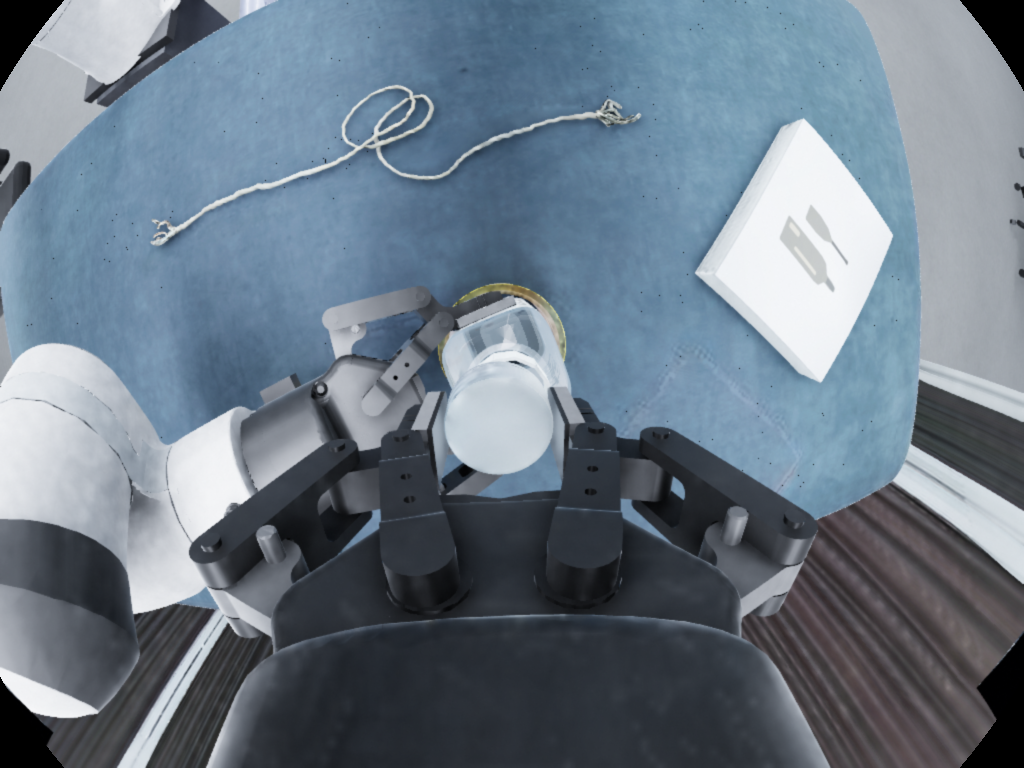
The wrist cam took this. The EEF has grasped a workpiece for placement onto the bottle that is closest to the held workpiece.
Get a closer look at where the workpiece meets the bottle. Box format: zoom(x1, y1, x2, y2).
zoom(360, 280, 570, 490)
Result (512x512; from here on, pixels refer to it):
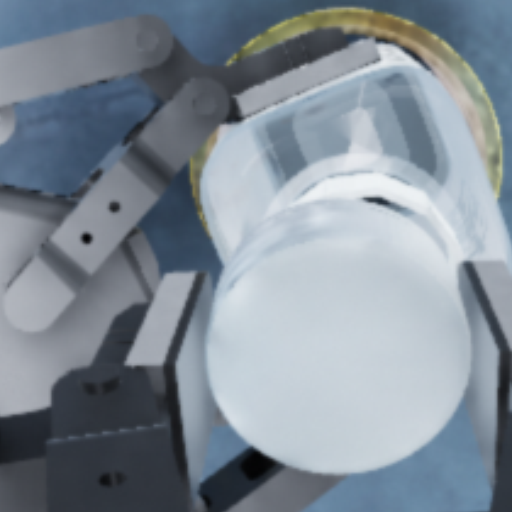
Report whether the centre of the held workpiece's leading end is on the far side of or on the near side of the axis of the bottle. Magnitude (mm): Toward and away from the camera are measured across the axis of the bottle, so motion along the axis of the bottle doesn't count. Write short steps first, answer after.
Leading end at (337, 316), bottle at (364, 290)
Gap along the axis ≈ 3.1 mm
Pushed straight on, it lands at (337, 310)
Its miss has a component of 19.0 px to the far side
Scale that way ≈ 5.71 px/mm
Offset = 19.0 / 5.71 = 3.3 mm
=> 3.3 mm to the far side
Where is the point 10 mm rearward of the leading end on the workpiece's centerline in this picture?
(337, 341)
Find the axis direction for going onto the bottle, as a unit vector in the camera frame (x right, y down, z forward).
[-0.03, -0.25, 0.97]
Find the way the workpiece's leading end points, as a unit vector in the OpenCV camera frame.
[-0.04, -0.33, 0.94]
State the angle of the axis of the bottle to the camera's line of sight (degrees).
17
